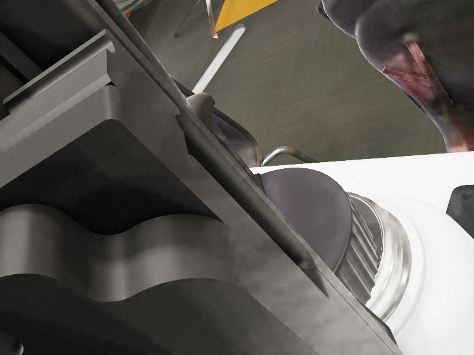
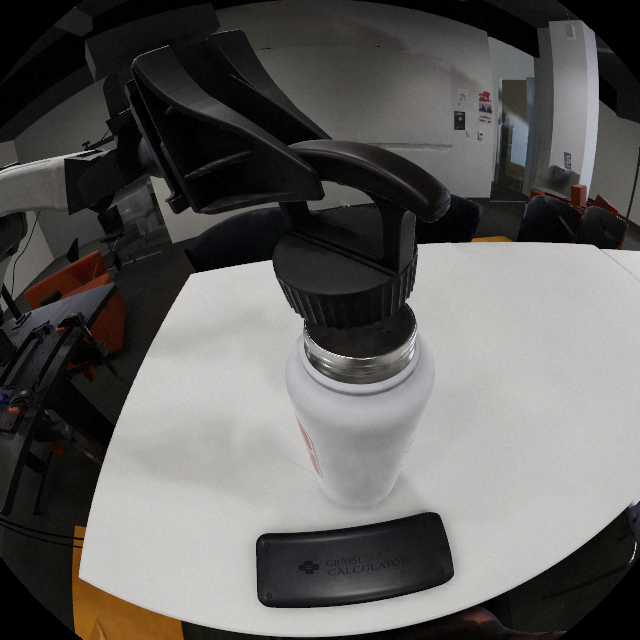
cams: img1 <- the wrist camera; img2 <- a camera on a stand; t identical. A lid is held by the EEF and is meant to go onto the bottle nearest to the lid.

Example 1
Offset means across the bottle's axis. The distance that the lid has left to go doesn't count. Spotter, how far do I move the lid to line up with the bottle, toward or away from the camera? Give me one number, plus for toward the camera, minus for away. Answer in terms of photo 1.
-8 mm

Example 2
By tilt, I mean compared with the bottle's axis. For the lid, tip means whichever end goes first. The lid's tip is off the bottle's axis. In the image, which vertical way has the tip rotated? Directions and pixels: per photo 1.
Down

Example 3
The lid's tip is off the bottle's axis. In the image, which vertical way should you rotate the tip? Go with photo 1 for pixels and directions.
Up

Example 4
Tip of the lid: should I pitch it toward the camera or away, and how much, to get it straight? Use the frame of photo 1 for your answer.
Toward, 2°

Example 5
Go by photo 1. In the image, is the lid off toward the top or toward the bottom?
Bottom

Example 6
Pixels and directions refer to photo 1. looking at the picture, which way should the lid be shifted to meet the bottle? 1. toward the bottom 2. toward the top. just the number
2

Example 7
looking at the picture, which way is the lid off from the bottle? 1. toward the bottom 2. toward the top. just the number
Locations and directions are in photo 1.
1
